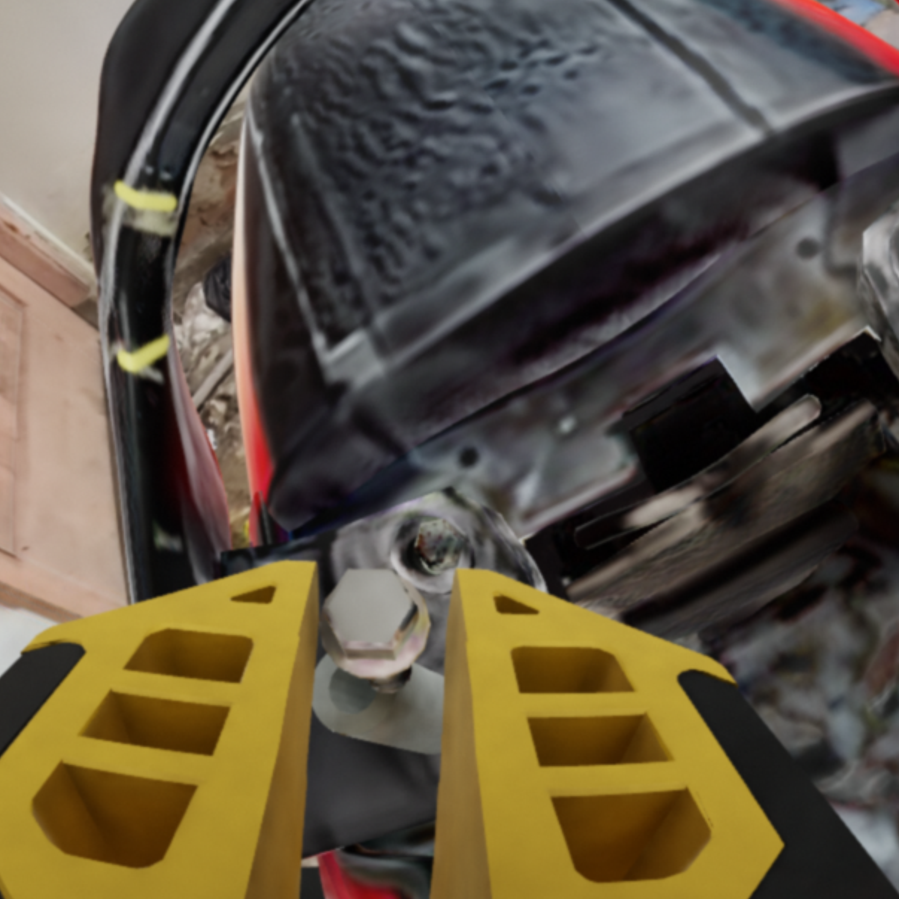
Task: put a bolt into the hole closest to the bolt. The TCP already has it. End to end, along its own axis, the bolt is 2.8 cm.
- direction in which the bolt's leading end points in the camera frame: [0.12, 0.63, 0.77]
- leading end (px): (388, 671)
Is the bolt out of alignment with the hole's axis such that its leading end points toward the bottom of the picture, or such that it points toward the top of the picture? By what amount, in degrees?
12° down
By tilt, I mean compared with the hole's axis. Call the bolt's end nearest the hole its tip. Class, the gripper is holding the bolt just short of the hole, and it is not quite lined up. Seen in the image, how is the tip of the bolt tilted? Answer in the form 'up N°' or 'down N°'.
down 12°
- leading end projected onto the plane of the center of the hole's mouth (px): (393, 674)
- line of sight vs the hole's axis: 30°
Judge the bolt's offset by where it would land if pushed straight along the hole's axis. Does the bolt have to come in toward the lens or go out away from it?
out
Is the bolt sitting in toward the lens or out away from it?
in
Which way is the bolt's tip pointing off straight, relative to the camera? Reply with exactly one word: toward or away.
away
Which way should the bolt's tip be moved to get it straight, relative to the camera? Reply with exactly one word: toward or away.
toward
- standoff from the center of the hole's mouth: 1.9 mm
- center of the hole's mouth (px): (352, 687)
